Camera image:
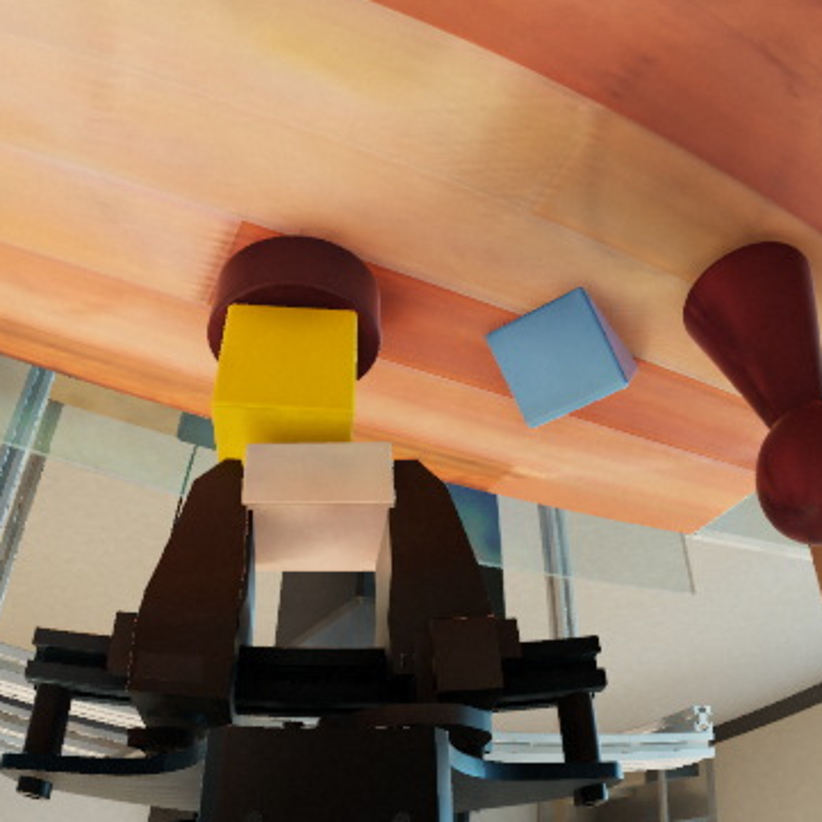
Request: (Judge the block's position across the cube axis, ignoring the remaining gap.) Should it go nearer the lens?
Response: Yes

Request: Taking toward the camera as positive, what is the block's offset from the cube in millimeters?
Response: -4 mm

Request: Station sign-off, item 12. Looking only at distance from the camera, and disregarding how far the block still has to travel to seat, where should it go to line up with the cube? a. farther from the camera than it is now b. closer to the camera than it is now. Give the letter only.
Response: b

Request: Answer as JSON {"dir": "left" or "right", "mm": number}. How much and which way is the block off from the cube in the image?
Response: {"dir": "right", "mm": 8}

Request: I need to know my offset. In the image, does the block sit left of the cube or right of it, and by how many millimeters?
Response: Right of it, 8 mm

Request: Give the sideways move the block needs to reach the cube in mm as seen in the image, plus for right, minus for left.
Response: -8 mm

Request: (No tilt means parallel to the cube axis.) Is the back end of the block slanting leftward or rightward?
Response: It slants rightward.

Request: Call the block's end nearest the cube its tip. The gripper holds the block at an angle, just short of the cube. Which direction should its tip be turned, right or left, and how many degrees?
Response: Right, 3 degrees

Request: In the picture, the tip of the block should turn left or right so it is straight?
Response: right

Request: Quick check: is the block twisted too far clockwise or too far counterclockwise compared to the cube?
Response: counterclockwise

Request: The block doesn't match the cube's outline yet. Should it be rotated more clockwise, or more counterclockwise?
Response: It should be rotated more clockwise.

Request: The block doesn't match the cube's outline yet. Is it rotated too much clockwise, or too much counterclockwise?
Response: It's rotated too much counterclockwise.

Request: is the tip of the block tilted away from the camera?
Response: yes
